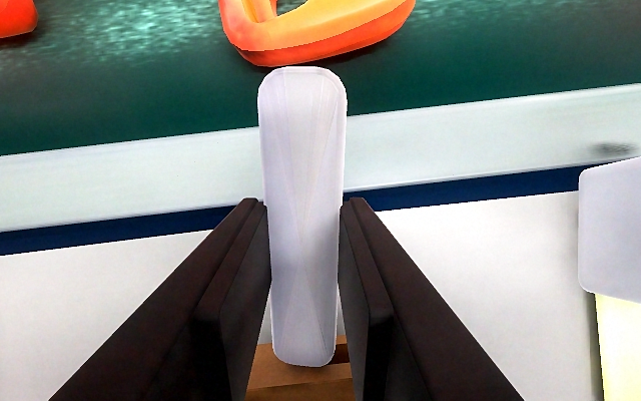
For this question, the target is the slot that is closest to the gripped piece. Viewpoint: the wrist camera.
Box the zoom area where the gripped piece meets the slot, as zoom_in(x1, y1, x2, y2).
zoom_in(110, 51, 460, 401)
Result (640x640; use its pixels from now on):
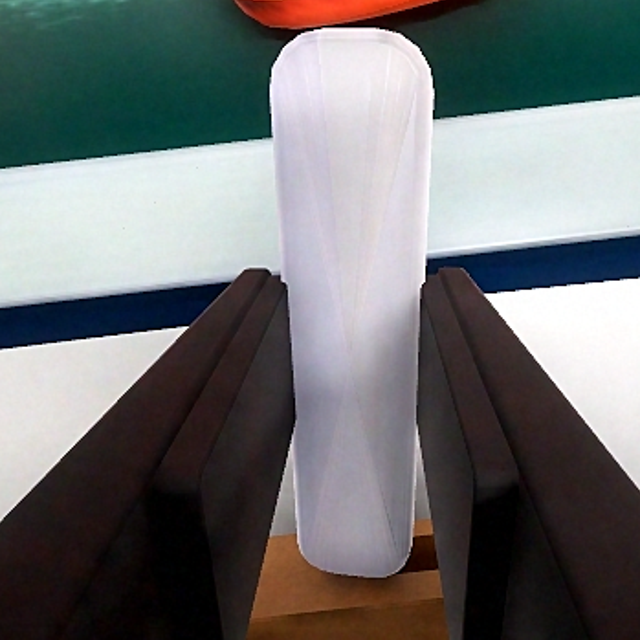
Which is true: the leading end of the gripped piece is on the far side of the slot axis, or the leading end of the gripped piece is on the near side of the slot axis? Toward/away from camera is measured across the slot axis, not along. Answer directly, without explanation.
Near side
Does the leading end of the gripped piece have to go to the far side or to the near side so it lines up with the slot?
Far side
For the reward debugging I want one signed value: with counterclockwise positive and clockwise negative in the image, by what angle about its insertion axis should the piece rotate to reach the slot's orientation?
7°
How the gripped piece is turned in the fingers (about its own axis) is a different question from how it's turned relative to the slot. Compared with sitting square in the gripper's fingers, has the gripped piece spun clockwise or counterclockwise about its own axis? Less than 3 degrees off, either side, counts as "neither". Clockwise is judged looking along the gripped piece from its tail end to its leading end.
Clockwise
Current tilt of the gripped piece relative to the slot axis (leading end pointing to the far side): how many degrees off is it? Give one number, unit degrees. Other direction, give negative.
+12
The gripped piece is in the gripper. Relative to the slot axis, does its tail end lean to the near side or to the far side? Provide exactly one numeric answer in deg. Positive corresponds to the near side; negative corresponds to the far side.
+12
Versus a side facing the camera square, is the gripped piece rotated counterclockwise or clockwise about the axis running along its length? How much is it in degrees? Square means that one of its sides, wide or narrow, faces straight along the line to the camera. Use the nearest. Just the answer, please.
Clockwise, 10 degrees
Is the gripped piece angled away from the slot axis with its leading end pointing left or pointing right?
Left
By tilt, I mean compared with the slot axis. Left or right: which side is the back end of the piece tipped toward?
Right
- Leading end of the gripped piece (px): [355, 564]
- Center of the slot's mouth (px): [435, 551]
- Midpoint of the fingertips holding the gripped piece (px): [355, 340]
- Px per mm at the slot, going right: 5.3
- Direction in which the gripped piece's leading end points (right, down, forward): [-0.01, 0.94, 0.34]
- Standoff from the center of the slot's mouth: 1.1 mm
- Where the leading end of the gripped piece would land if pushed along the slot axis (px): [356, 569]
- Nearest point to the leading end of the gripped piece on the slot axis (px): [434, 545]
